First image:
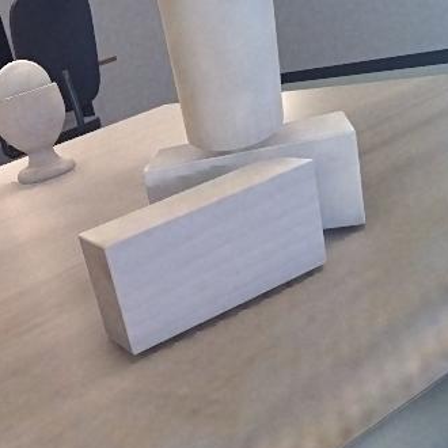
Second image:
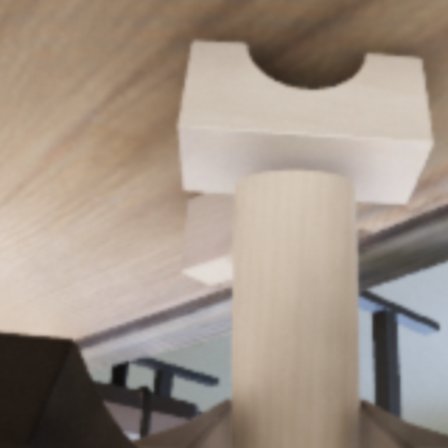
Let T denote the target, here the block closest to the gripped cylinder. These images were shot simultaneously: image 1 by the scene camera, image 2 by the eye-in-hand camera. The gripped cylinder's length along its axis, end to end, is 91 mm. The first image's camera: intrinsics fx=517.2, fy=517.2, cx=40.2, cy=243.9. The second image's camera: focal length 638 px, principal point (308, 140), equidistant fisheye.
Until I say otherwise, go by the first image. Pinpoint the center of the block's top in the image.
(241, 140)

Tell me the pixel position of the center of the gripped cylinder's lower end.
(233, 126)

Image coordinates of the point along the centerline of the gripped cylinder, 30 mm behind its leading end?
(219, 36)

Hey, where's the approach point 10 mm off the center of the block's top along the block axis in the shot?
(236, 110)

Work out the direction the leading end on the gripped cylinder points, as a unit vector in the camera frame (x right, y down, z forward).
[0.35, 0.76, 0.55]

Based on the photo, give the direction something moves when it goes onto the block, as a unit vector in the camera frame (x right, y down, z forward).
[0.29, 0.91, 0.31]

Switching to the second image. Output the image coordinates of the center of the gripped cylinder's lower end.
(295, 187)

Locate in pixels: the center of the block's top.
(301, 170)

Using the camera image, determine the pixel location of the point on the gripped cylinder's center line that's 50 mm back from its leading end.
(294, 391)

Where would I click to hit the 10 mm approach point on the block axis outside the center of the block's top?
(301, 204)

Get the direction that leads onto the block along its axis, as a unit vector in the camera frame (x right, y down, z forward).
[0.01, -0.81, 0.59]

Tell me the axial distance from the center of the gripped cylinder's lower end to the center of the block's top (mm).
5.2 mm

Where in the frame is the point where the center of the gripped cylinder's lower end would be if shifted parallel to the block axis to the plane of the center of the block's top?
(295, 169)

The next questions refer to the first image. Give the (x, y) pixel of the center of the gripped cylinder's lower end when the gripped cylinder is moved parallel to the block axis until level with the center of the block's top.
(236, 141)

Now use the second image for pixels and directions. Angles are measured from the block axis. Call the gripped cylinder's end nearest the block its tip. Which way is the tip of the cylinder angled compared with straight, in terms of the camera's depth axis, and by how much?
Toward the camera, 17°

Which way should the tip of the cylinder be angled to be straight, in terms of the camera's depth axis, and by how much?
Away from the camera, 17°

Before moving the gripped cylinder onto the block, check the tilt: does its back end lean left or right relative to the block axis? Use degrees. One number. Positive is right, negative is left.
1

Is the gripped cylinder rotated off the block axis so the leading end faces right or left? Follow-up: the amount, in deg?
left, 1°

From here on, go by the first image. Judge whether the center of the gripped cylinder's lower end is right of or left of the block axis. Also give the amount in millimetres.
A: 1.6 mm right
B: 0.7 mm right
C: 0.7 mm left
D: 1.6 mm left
D

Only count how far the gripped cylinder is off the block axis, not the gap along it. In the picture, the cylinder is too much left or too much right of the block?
Too much left
